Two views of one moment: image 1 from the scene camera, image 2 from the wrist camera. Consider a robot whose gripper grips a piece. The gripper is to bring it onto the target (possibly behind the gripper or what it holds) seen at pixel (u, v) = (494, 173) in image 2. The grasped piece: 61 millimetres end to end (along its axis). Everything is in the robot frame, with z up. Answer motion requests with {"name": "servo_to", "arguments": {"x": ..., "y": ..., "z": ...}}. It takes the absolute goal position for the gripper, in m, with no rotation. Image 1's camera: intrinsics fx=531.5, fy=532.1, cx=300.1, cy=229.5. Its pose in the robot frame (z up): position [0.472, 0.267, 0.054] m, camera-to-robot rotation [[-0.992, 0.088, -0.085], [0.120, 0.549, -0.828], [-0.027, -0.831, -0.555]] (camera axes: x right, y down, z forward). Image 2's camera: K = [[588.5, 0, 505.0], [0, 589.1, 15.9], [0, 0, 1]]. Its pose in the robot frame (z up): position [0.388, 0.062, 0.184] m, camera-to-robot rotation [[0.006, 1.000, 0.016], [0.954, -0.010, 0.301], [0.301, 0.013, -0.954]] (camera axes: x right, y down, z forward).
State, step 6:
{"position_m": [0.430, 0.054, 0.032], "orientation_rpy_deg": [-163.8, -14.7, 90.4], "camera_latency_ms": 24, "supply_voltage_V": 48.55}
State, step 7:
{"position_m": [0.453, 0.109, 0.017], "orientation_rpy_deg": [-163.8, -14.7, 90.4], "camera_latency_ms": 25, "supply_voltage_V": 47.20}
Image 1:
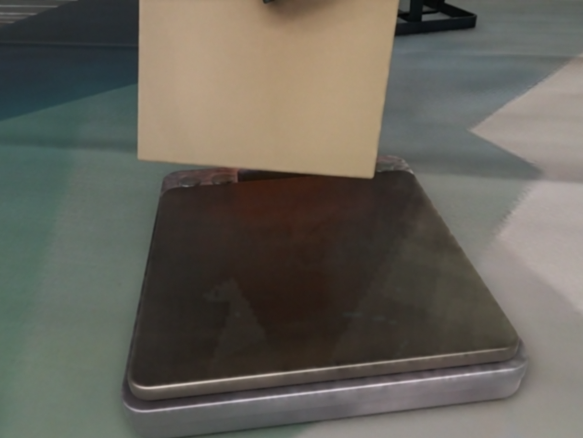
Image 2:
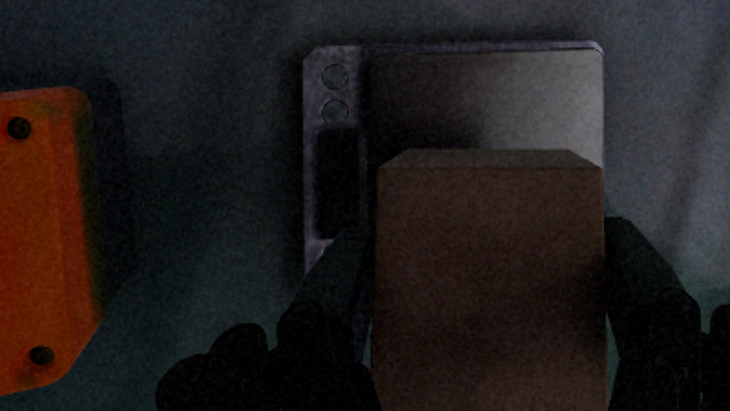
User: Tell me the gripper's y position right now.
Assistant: 0.109
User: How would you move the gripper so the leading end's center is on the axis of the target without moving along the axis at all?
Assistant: {"name": "servo_to", "arguments": {"x": 0.440, "y": 0.120, "z": 0.017}}
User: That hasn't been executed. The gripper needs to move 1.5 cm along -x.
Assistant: {"name": "servo_to", "arguments": {"x": 0.438, "y": 0.109, "z": 0.017}}
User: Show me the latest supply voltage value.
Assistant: 47.20 V
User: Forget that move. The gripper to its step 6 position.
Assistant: {"name": "servo_to", "arguments": {"x": 0.430, "y": 0.054, "z": 0.032}}
